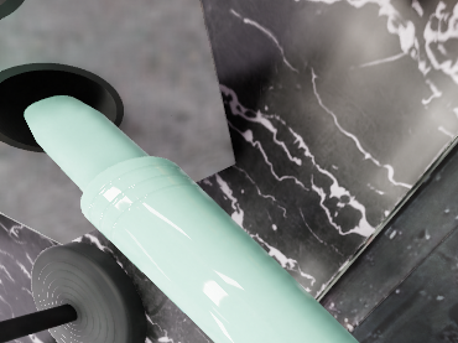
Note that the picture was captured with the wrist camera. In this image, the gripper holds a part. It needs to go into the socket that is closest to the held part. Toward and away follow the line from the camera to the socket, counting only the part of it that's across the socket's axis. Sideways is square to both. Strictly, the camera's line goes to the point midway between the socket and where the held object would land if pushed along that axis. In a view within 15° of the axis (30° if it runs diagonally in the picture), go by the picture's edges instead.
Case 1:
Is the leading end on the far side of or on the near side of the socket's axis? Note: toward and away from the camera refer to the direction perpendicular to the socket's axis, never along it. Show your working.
Leading end at [56, 113], socket at [59, 113]
Gap along the axis ≈ 6.2 mm
Pushed straight in, it lands at [43, 99]
Its miss has a component of 19.3 px to the near side
Scale that way ≈ 2.85 px/mm
Offset = 19.3 / 2.85 = 6.8 mm
Final answer: near side
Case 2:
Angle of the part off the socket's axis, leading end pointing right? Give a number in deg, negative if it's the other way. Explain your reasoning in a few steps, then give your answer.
Leading end at [56, 113]
50 mm back along its center line: [167, 221]
If it were straight, that would be at [155, 228]
The difference has a component of 14.0 px right
At about 3.33 px/mm, that's 14.0 / 3.33 = 4.2 mm
Its tail end leans asin(4.2 / 50) = 5° that way, so its leading end points left
Final answer: -5
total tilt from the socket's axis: 5 degrees
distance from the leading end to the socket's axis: 6.8 mm
